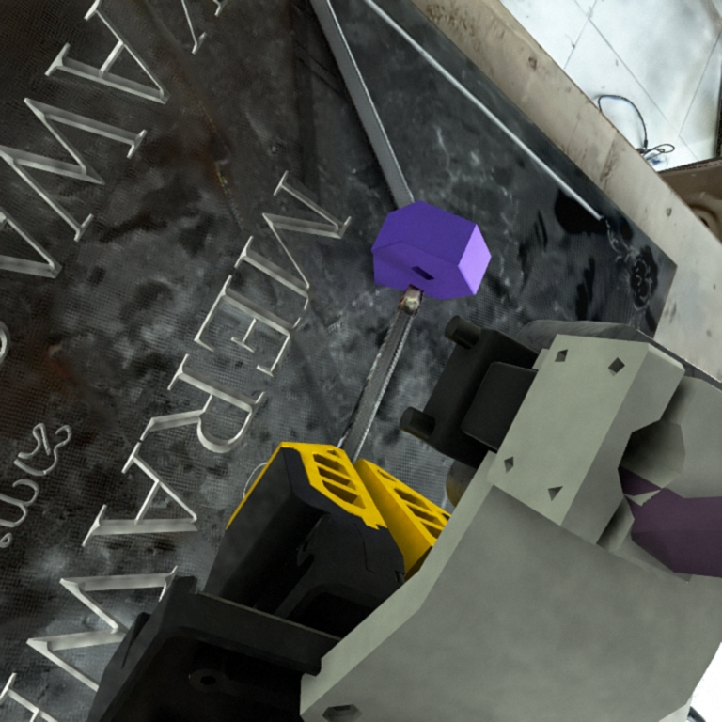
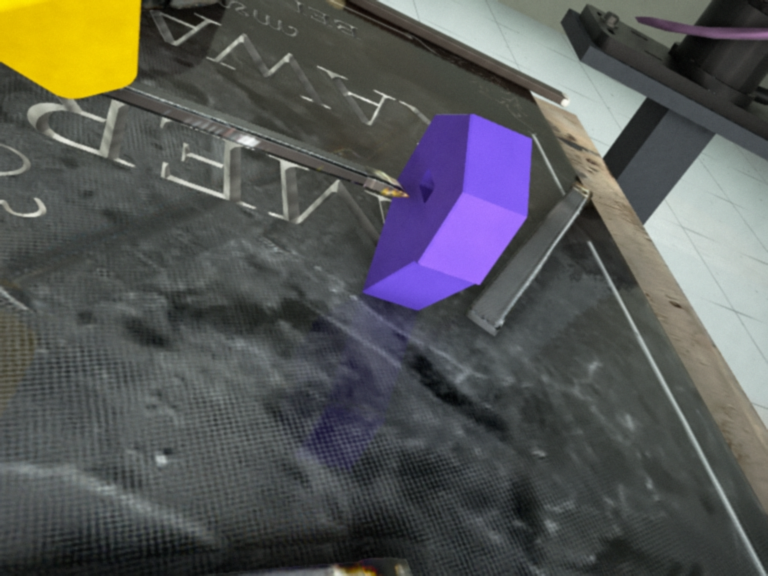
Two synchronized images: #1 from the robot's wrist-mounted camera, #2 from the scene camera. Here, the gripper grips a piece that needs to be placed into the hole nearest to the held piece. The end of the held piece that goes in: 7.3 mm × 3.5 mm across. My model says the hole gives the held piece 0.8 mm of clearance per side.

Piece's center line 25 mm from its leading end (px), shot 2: (307,155)

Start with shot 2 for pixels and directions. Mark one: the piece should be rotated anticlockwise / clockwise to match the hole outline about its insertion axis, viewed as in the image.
clockwise

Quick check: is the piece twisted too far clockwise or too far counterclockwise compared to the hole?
counterclockwise
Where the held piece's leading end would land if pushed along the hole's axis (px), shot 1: (422,276)
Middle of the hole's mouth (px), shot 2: (426,185)
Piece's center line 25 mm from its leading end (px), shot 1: (391,348)
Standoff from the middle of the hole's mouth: 4.6 mm

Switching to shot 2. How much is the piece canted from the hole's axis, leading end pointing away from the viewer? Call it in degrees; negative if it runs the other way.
+1
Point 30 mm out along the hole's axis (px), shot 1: (390,346)
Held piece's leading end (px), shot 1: (417,287)
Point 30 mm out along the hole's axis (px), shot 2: (310,140)
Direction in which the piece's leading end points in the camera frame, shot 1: [0.39, -0.90, 0.21]
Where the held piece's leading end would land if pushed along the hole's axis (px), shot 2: (422,198)
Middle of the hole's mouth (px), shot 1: (422,273)
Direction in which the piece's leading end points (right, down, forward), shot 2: [0.88, 0.27, 0.38]
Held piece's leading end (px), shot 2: (405,191)

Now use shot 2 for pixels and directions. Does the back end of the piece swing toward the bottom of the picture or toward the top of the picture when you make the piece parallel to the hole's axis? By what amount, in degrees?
1° up
